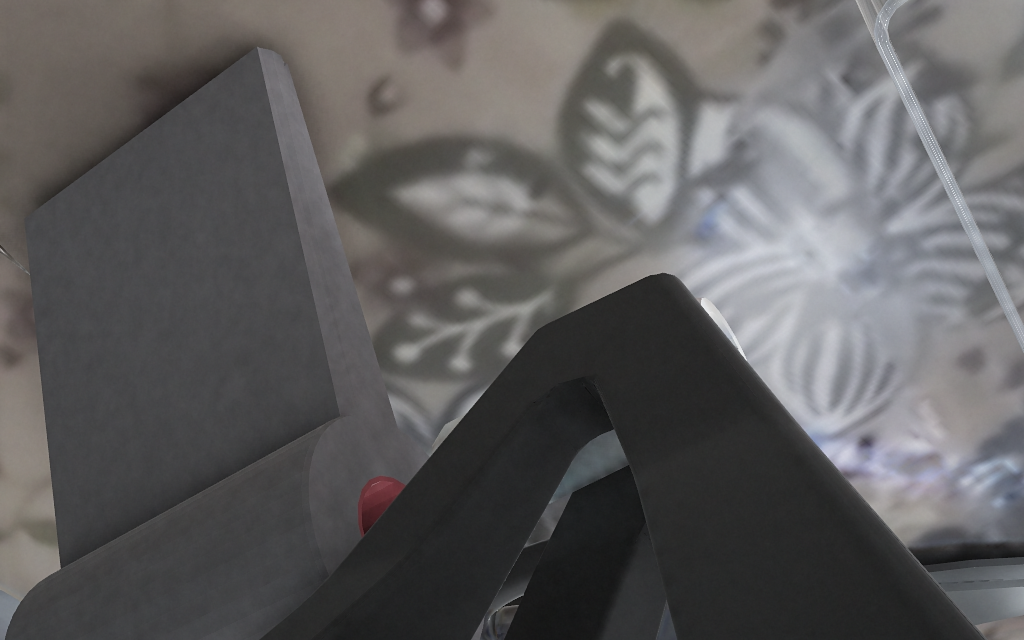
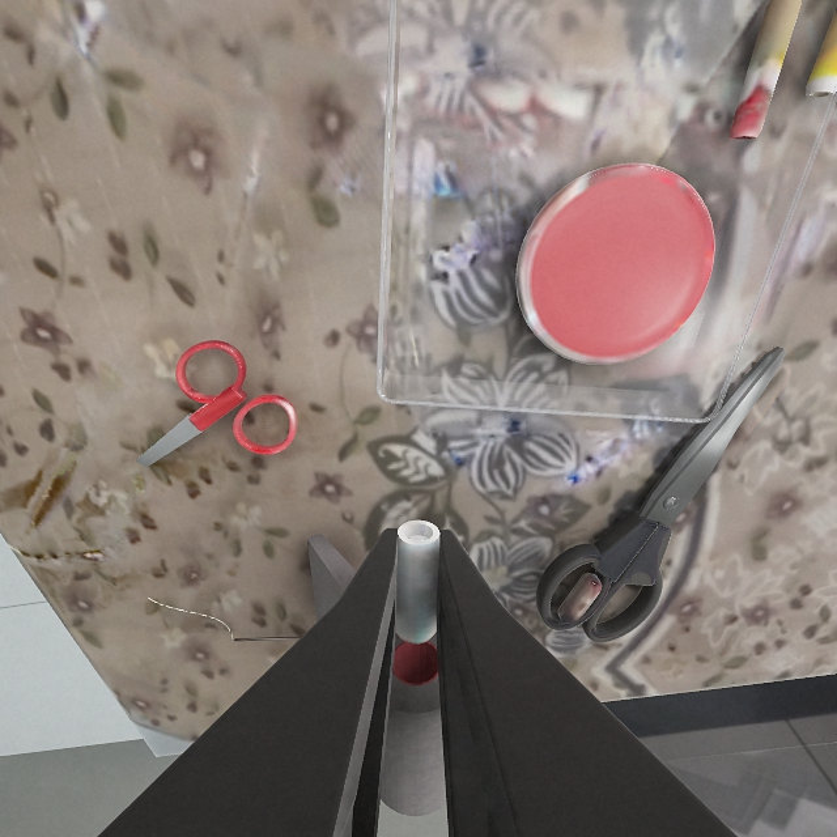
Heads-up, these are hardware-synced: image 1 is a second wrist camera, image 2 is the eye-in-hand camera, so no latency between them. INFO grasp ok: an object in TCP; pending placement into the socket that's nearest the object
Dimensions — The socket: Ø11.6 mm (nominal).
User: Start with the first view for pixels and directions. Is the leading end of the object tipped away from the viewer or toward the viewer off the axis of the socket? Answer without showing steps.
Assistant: Toward

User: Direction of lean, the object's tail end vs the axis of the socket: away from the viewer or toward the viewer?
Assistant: Away

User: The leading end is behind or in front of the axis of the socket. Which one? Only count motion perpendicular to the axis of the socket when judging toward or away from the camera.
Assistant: Behind

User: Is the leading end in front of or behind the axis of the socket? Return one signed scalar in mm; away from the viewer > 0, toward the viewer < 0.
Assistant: 3.1

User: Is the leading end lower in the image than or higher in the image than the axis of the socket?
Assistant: Higher

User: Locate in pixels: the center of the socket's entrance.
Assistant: x=403, y=539

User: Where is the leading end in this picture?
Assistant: x=460, y=481

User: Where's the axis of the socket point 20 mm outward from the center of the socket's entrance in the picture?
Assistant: x=582, y=452

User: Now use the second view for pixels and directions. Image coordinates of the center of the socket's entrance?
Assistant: x=416, y=661

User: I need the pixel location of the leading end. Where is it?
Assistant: x=415, y=628

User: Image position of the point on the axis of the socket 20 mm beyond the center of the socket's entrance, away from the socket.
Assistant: x=416, y=599

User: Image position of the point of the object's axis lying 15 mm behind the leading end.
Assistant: x=417, y=579

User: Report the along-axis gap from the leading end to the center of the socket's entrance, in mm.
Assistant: 6.4

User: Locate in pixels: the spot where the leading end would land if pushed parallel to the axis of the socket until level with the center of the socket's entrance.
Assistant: x=415, y=647

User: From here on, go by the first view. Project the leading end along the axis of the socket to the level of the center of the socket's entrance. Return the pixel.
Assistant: x=408, y=508
